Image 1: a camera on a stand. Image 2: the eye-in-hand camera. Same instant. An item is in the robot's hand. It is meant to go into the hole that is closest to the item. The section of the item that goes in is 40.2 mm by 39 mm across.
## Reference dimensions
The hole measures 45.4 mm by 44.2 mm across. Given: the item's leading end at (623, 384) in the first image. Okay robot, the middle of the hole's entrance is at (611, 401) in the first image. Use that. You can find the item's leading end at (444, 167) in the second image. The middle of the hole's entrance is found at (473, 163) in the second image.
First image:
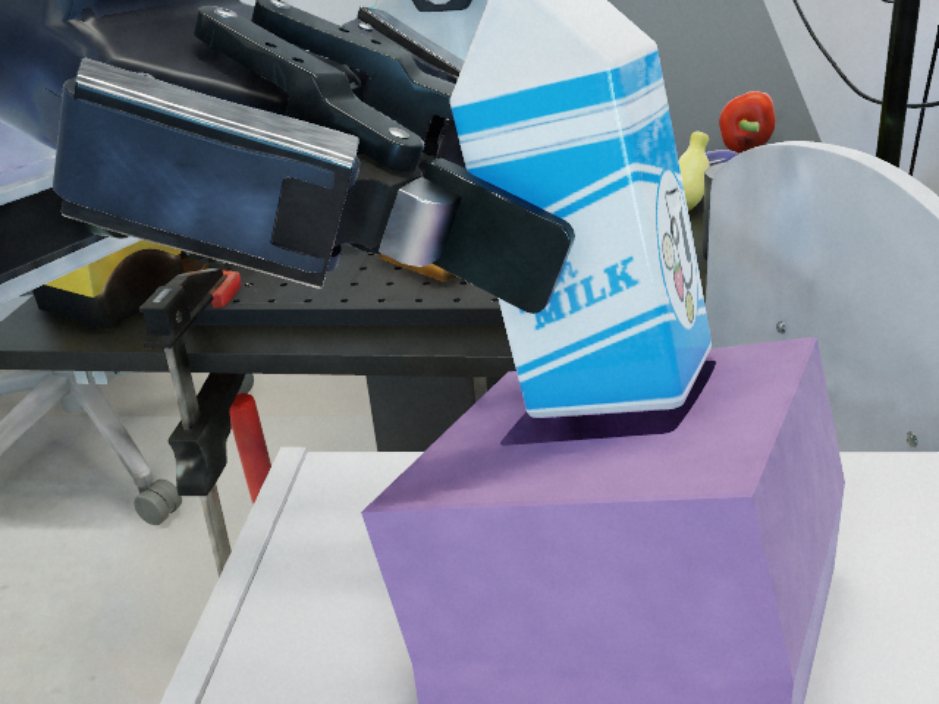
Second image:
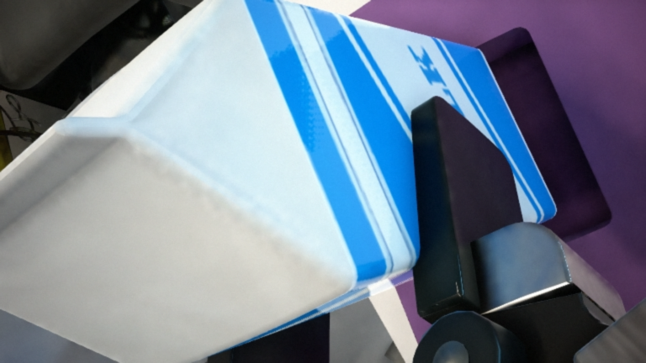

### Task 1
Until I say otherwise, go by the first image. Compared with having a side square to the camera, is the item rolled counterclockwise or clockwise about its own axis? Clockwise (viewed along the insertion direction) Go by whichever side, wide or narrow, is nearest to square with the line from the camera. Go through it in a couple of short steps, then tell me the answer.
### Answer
Across its leading end, its midline runs from (552, 390) to (699, 378)
Square to the camera, that would run from (548, 399) to (700, 368)
So it's rolled about 19° clockwise
Final answer: clockwise
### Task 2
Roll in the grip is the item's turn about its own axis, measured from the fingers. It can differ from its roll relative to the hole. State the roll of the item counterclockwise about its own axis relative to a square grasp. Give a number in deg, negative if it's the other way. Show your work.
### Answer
Across its leading end, its midline runs from (552, 390) to (699, 378)
Square in the fingers, that would run from (551, 390) to (699, 377)
So it's rolled about 1° clockwise
Final answer: -1
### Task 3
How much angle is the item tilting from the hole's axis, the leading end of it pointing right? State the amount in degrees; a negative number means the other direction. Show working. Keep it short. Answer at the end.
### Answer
Leading end at (623, 384)
50 mm back along its center line: (581, 189)
If it were straight, that would be at (574, 190)
The difference has a component of 6.7 px right
At about 4.29 px/mm, that's 6.7 / 4.29 = 1.6 mm
Its back end leans asin(1.6 / 50) = 2° that way, so its leading end points left
Final answer: -2
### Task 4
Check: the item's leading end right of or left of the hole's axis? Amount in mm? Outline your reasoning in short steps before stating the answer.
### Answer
Leading end at (623, 384), hole at (611, 401)
Gap along the axis ≈ 1.9 mm
Pushed straight in, it lands at (625, 391)
Its miss has a component of 15.8 px right
Scale that way ≈ 4.07 px/mm
Offset = 15.8 / 4.07 = 3.9 mm
Final answer: right, 3.9 mm
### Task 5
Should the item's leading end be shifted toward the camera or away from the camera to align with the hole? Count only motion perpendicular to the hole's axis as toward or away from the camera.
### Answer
toward
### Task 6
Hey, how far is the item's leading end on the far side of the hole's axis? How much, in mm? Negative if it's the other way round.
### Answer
4.6
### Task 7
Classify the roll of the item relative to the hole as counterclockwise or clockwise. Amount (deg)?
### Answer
counterclockwise, 2 degrees
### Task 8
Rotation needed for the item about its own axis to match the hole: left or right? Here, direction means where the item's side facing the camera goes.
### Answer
left
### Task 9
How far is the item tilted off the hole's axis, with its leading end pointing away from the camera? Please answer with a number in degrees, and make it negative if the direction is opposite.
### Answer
1
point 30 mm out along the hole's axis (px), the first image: (581, 286)
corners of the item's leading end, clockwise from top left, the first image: (574, 362), (713, 349), (683, 410), (527, 421)
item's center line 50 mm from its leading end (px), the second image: (311, 181)
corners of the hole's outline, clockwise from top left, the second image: (357, 112), (523, 19), (617, 226), (430, 291)
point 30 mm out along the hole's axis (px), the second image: (409, 176)
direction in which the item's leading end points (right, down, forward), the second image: [0.57, -0.06, 0.82]
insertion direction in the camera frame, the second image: [0.57, -0.10, 0.82]
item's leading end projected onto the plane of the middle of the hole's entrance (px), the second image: (448, 166)
